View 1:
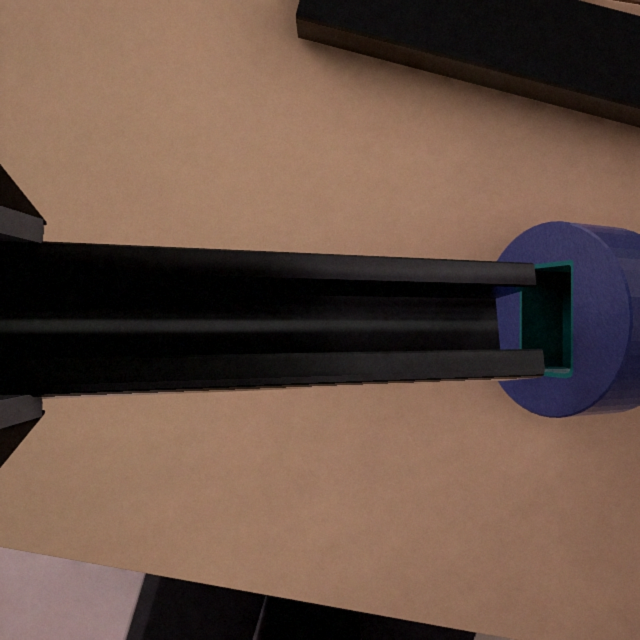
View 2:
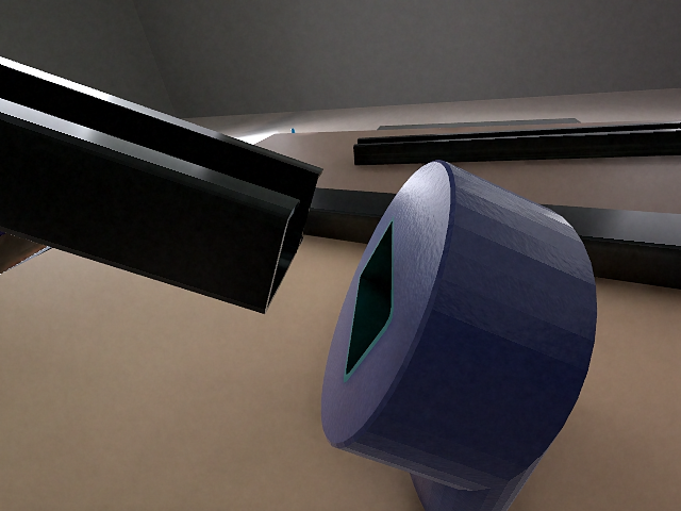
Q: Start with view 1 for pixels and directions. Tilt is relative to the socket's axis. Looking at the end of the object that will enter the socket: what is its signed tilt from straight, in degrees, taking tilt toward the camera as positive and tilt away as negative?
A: 4°
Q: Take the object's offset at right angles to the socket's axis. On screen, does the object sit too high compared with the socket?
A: No
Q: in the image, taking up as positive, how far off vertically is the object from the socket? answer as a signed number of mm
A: -1.7 mm
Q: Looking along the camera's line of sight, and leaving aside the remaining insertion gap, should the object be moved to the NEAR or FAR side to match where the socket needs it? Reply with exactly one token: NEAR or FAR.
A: FAR
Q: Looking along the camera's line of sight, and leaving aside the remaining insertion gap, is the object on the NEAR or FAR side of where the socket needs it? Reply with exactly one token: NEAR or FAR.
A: NEAR
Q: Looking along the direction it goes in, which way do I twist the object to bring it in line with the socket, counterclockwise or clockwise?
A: Twist it 8° clockwise.
